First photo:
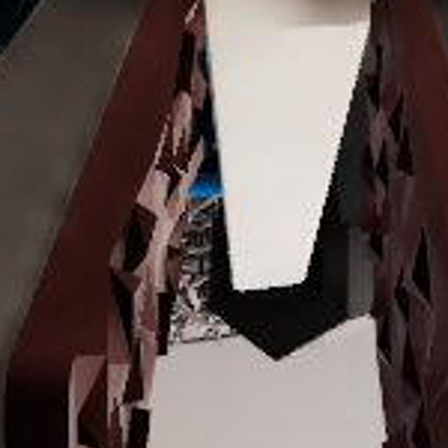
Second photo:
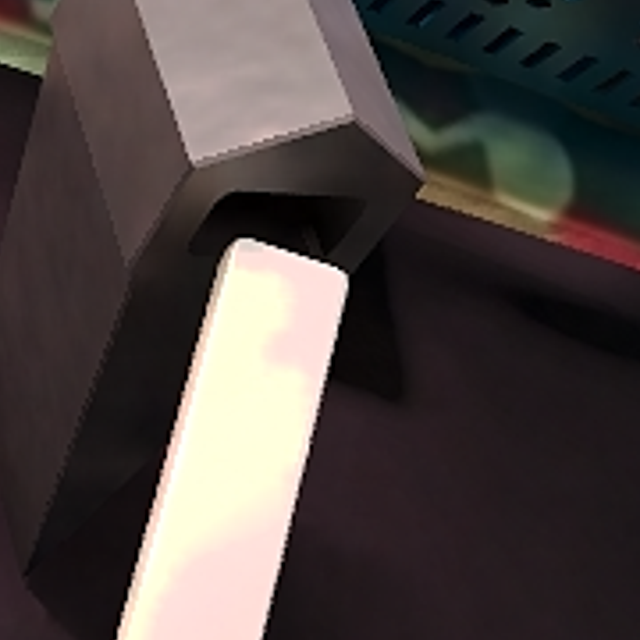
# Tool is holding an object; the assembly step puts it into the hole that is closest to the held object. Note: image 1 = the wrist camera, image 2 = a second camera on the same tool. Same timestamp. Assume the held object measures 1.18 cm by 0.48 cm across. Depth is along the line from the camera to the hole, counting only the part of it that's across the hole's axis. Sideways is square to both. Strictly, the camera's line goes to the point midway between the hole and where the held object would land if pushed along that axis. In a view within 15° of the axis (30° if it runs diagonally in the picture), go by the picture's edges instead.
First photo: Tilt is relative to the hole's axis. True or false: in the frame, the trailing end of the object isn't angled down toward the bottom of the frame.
True

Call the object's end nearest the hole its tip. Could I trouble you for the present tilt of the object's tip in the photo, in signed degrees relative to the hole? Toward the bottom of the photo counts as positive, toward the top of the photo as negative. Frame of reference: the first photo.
+9°

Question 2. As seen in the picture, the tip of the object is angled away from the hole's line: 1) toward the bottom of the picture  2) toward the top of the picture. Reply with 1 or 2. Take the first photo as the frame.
1

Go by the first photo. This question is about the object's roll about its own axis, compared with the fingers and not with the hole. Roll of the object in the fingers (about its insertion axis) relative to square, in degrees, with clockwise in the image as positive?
-10°

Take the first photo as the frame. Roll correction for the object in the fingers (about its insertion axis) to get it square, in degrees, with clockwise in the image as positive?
10°

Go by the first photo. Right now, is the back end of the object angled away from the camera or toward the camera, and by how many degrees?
Toward the camera, 28 degrees

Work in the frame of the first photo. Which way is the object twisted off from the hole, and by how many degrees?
Counterclockwise, 11°
